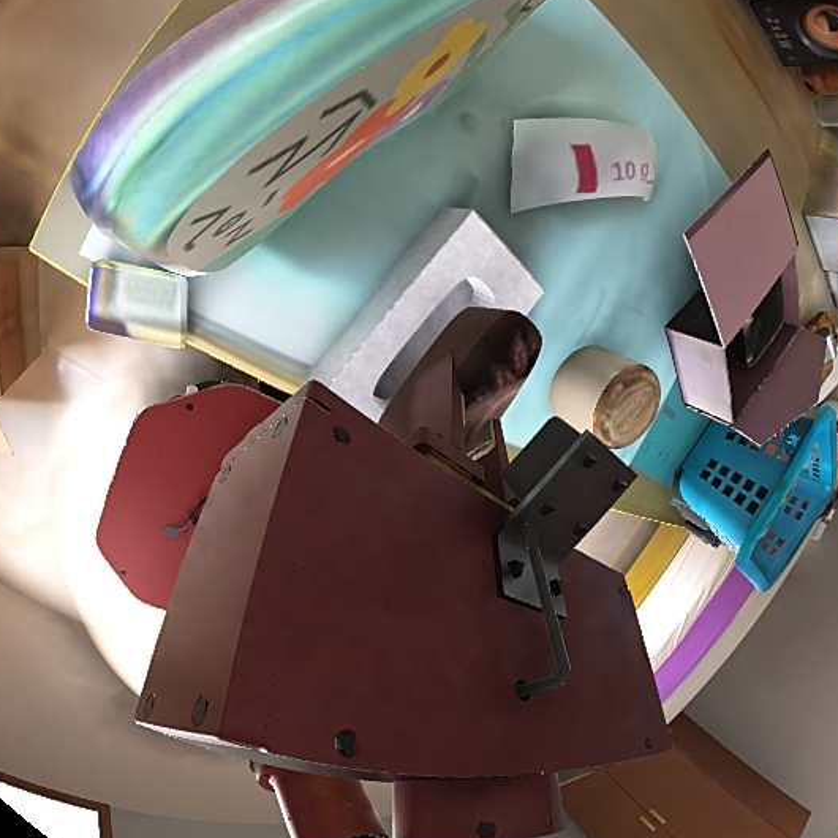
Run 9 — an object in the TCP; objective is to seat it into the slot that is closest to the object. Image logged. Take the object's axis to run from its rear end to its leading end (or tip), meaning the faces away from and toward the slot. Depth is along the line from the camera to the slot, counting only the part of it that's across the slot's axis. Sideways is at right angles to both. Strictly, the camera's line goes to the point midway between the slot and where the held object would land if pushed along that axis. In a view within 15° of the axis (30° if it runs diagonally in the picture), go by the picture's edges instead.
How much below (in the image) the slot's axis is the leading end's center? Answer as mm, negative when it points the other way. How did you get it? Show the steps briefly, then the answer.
Leading end at (438, 382), slot at (435, 347)
Gap along the axis ≈ 19.0 mm
Pushed straight in, it lands at (422, 369)
Its miss has a component of 25.0 px toward the bottom of the picture
Scale that way ≈ 2.01 px/mm
Offset = 25.0 / 2.01 = 12.4 mm
Answer: +12.4
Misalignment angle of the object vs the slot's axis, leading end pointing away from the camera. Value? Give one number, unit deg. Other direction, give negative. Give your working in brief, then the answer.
If it were straight, the object would be seen about 33° from end-on
It's seen about 26° from end-on
Its rear end leans 33 - 26 = 7° nearer to the camera, so its leading end points further from the camera
Answer: +7
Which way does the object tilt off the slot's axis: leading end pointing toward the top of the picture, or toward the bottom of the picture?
Down
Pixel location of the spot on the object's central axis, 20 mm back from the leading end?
(456, 392)
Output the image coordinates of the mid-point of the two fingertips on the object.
(452, 381)
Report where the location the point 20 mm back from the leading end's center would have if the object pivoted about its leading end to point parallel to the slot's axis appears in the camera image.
(457, 399)
